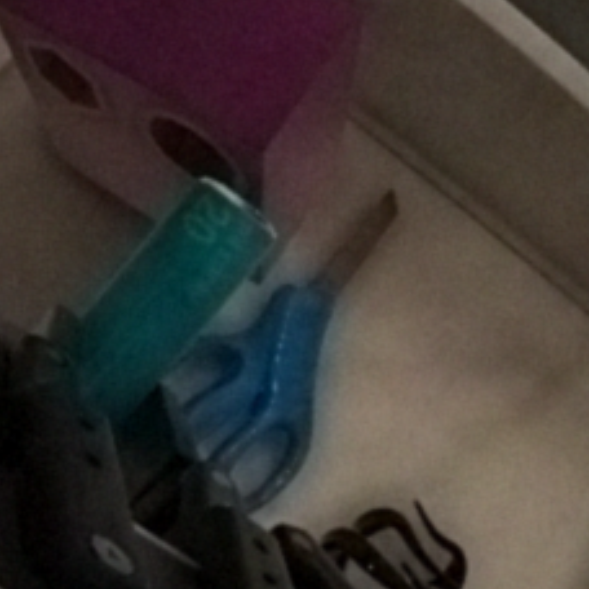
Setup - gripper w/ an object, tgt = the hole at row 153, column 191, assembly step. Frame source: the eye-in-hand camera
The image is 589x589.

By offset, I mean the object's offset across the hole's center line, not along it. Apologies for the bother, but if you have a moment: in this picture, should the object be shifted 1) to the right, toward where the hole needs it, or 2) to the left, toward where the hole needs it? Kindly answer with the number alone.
2

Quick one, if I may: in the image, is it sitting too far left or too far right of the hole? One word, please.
right

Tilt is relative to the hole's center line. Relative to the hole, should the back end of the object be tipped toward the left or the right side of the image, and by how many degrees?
Toward the right side, 1.9 degrees

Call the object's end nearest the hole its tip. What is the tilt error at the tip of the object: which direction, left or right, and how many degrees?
Right, 1.9°

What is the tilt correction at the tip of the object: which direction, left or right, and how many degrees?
Left, 1.9°

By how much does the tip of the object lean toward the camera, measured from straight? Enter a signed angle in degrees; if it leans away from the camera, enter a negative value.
13.6°

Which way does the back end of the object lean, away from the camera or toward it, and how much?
Away from the camera, 13.6 degrees.
